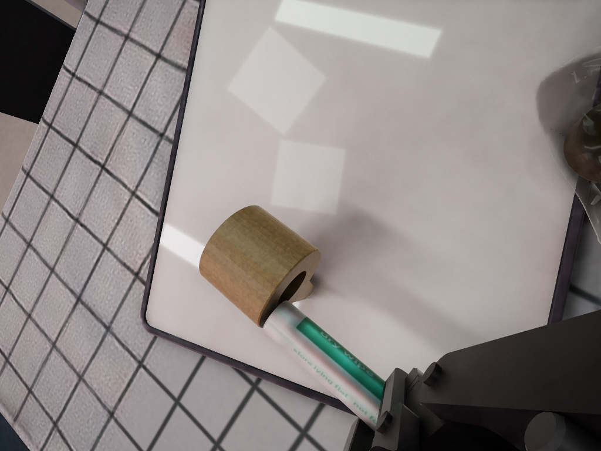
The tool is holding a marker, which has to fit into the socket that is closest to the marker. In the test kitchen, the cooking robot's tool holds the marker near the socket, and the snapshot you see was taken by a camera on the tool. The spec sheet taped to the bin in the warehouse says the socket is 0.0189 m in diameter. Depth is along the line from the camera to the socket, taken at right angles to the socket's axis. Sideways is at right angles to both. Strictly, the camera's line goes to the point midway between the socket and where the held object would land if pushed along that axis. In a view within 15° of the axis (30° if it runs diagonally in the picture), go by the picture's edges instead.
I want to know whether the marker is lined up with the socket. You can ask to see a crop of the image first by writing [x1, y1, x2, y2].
[200, 210, 430, 440]
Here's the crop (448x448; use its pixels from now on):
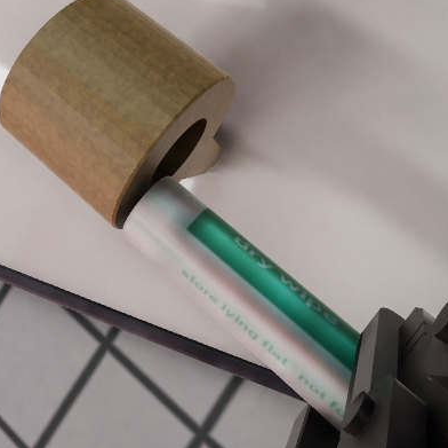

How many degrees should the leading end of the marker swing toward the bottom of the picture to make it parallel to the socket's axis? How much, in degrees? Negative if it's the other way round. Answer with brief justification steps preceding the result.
Leading end at [144, 202]
30 mm back along its center line: [262, 304]
If it were straight, that would be at [262, 304]
The difference has a component of 0.2 px toward the bottom of the picture
At about 5.47 px/mm, that's 0.2 / 5.47 = 0.0 mm
Its back end leans asin(0.0 / 30) = 0° that way
Final answer: 0

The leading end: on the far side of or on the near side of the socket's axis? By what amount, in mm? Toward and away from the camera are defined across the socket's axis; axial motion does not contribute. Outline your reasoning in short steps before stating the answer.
Leading end at [144, 202], socket at [178, 154]
Gap along the axis ≈ 1.4 mm
Pushed straight in, it lands at [139, 198]
Its miss has a component of 3.6 px to the near side
Scale that way ≈ 1.08 px/mm
Offset = 3.6 / 1.08 = 3.3 mm
Final answer: 3.3 mm to the near side

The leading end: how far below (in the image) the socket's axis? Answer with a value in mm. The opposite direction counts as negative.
12.1

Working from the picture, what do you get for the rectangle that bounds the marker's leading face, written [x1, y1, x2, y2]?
[119, 172, 168, 232]

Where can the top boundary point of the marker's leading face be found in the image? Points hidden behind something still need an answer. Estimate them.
[167, 173]

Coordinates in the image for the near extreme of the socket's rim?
[172, 145]

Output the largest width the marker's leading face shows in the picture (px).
76

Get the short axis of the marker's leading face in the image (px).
16

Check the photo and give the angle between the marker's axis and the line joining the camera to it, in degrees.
78

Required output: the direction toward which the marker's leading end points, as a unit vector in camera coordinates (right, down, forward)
[-0.77, -0.56, 0.31]

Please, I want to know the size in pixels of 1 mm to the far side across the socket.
1.1

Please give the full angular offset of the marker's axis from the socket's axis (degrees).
0
